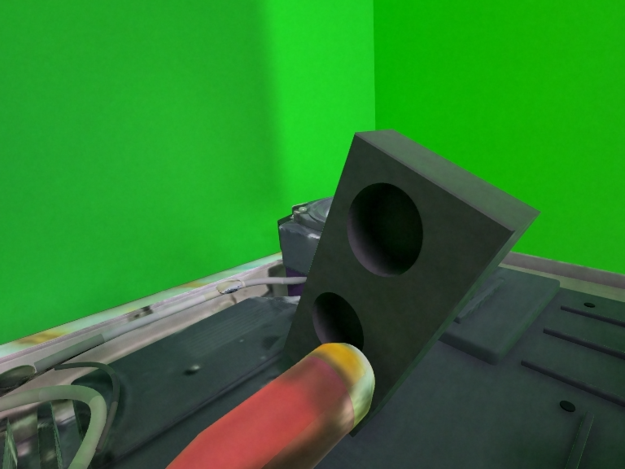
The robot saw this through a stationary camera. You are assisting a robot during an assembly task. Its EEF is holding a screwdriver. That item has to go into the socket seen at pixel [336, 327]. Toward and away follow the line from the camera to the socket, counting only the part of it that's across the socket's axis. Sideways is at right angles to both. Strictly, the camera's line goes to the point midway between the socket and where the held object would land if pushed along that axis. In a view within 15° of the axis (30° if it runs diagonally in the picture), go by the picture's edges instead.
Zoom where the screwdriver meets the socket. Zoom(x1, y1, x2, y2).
zoom(180, 169, 480, 469)
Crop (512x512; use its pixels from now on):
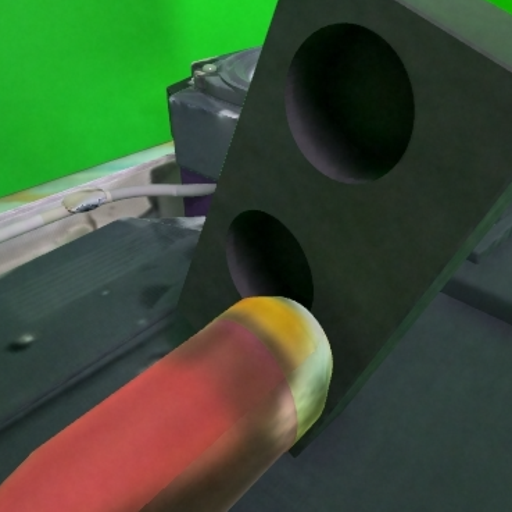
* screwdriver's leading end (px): (296, 341)
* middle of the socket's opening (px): (266, 269)
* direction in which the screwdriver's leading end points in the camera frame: [0.73, -0.27, 0.63]
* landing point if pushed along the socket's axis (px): (322, 320)
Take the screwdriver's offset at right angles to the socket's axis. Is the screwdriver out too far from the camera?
No
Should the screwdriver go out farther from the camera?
Yes
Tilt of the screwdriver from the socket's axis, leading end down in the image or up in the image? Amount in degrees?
1.1° up
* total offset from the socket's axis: 1.88 cm
